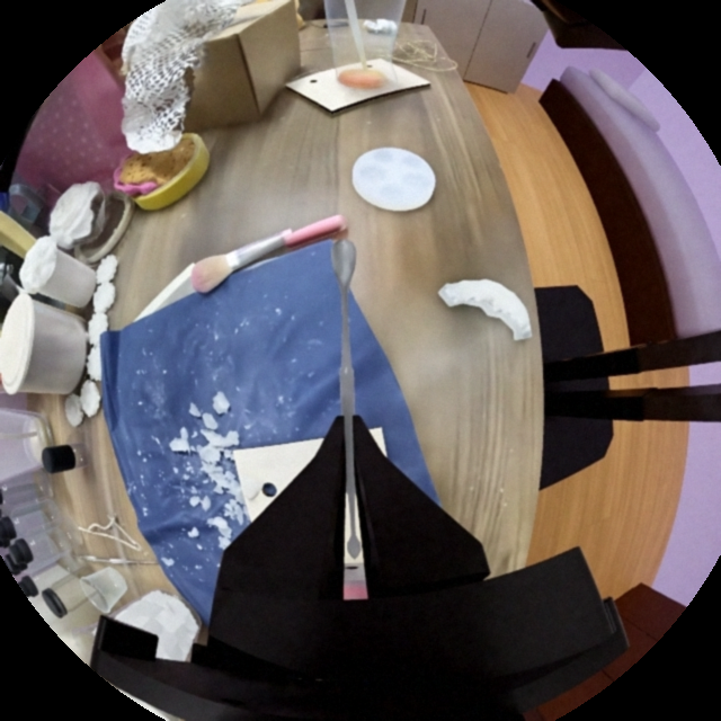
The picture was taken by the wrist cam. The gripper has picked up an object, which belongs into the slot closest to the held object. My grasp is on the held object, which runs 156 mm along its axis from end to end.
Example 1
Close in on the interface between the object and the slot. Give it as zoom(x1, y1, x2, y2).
zoom(280, 480, 400, 600)
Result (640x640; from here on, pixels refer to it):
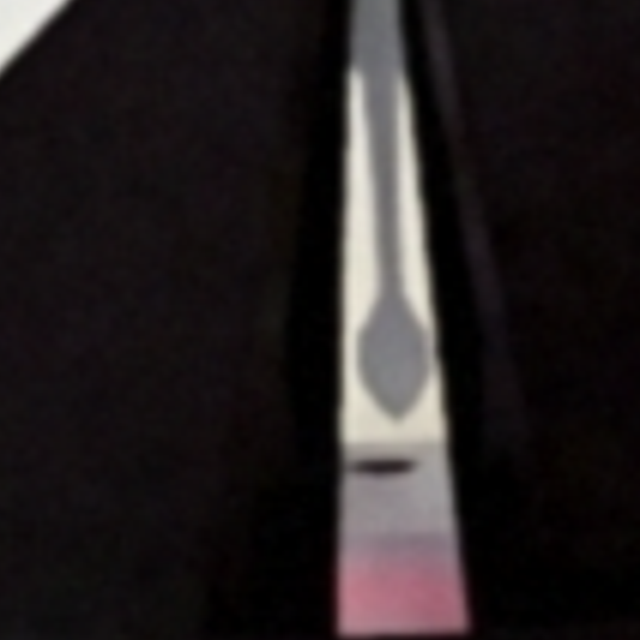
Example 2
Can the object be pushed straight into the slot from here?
Not yet. Tilt the object's rear end 4 degrees nearer to the camera, pivoting on its leading end. Move the object 2.0 mm to the left and 0.7 mm further from the camera. Then guide it straight in.
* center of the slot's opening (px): (382, 466)
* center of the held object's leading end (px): (397, 423)
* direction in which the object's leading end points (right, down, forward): [0.02, 0.99, 0.17]
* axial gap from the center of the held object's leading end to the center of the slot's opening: 9.6 mm
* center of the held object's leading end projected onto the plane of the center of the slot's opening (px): (401, 470)
